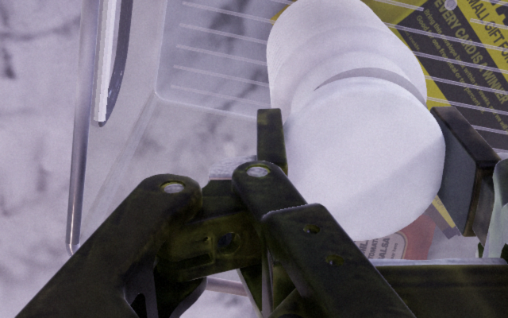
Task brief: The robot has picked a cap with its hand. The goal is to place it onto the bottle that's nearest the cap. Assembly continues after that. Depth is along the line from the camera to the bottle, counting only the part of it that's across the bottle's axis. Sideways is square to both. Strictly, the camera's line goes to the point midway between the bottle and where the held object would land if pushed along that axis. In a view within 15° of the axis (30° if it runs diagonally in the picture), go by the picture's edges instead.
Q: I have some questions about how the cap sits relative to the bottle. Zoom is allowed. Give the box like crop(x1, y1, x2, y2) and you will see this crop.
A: crop(230, 10, 490, 270)
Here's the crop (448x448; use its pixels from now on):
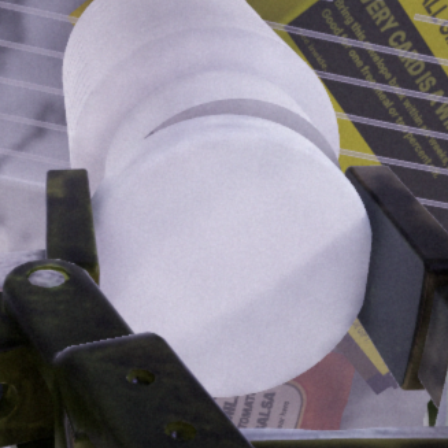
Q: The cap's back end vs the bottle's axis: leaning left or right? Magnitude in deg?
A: 1 degree right
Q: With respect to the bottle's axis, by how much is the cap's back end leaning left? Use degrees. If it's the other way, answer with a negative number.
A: -1
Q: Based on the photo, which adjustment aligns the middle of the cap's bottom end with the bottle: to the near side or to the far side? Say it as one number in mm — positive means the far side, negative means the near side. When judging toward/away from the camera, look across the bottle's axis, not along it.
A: -2.3
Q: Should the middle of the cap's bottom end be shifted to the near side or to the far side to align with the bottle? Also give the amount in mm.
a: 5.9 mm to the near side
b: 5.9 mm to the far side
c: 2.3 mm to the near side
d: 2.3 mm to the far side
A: c
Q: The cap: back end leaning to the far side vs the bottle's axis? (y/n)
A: No
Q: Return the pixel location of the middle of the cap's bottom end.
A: [216, 247]
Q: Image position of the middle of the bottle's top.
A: [227, 210]
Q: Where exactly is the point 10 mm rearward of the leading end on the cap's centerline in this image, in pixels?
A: [227, 271]
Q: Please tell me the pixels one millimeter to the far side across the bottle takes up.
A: 5.1
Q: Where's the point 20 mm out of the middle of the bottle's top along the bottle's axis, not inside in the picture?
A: [251, 262]
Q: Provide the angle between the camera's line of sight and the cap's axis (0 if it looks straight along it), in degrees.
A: 25
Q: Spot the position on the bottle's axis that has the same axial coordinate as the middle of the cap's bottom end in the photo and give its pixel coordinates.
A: [234, 226]
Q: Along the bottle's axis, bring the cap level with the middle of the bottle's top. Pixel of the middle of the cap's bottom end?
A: [209, 231]
